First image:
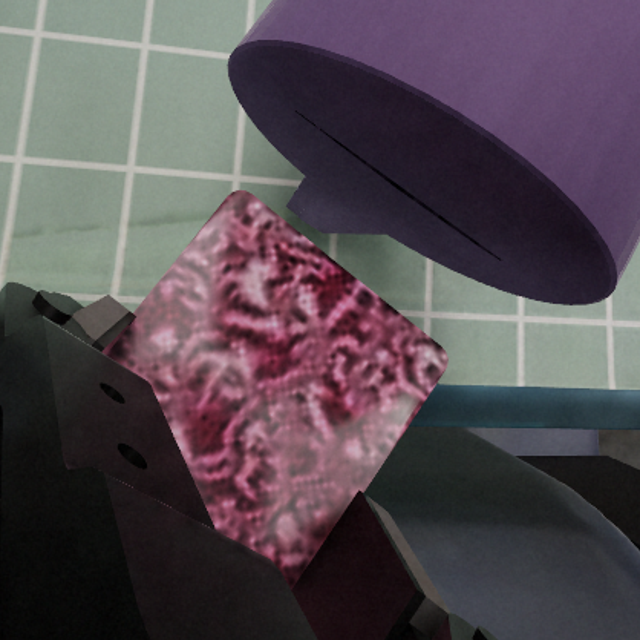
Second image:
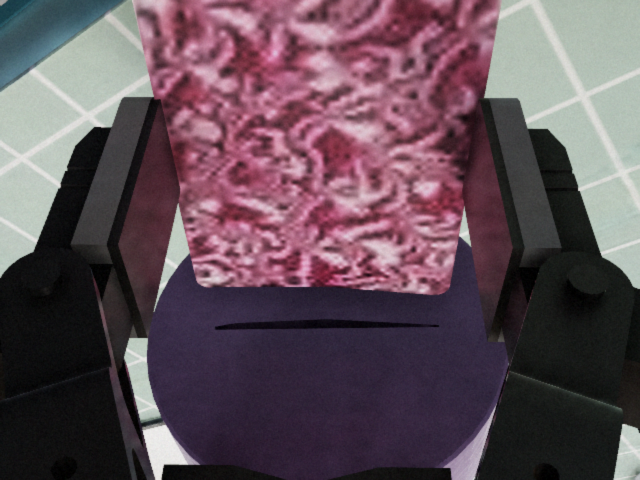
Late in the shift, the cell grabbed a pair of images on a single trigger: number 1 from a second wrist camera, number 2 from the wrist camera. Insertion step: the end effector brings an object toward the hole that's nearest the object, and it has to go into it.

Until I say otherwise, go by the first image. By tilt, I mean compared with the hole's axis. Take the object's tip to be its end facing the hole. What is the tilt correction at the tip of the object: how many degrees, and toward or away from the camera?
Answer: 3° away from the camera
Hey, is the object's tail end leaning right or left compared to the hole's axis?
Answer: Left
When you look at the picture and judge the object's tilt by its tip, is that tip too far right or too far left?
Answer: The tip is too far right.
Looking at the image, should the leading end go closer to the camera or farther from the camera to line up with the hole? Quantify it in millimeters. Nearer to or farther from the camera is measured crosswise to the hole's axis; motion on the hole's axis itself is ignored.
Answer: 4.7 mm farther
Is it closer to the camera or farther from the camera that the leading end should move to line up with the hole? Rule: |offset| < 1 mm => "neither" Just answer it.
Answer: Farther
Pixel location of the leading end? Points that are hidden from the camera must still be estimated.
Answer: [347, 270]
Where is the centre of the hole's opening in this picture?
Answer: [399, 187]
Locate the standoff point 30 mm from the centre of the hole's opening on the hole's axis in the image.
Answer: [323, 306]
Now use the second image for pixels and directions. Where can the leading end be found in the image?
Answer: [322, 289]
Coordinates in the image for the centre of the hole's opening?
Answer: [325, 323]
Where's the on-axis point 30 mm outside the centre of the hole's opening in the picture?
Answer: [316, 250]
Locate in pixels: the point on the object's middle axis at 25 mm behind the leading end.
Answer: [321, 209]
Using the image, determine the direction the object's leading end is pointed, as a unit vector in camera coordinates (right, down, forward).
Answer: [0.01, 0.68, 0.73]
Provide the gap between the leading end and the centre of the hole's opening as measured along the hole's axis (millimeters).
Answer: 21.8
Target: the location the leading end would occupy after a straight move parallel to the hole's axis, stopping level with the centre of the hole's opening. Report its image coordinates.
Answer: [328, 339]
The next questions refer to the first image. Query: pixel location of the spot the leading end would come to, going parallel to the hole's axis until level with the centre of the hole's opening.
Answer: [403, 182]
